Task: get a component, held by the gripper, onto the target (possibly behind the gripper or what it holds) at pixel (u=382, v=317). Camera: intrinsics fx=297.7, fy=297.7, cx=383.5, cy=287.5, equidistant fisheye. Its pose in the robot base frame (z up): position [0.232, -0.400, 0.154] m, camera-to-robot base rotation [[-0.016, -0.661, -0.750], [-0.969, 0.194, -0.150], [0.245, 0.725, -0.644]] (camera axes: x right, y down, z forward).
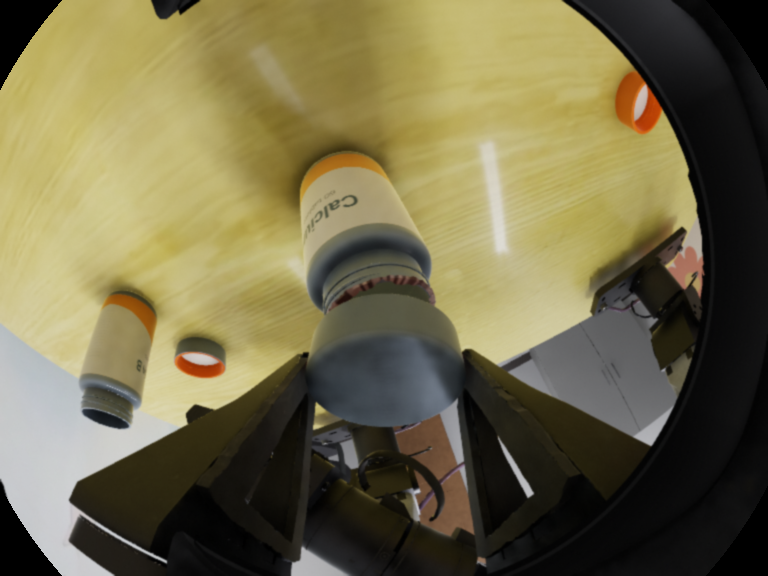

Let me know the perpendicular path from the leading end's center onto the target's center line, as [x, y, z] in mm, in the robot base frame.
[4.7, -2.0, 0.0]
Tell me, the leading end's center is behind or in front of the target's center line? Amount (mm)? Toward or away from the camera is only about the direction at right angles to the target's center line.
behind, 4 mm
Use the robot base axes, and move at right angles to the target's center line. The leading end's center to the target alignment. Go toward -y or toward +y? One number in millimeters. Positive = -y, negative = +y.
2
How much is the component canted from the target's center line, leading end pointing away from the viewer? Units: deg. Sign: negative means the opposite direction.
16
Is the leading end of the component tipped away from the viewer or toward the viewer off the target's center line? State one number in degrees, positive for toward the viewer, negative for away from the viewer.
-16
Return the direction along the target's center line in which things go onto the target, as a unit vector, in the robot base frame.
[0.00, 0.00, -1.00]
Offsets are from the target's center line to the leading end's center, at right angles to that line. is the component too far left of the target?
yes
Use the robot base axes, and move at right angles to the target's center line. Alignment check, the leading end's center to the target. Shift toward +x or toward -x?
+x
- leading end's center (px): (385, 352)
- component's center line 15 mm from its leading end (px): (385, 387)
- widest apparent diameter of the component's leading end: 146 px
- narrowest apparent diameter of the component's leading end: 100 px
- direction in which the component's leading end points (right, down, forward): [0.00, -0.58, 0.82]
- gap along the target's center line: 11 mm
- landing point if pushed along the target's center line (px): (377, 326)
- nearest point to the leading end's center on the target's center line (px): (391, 344)
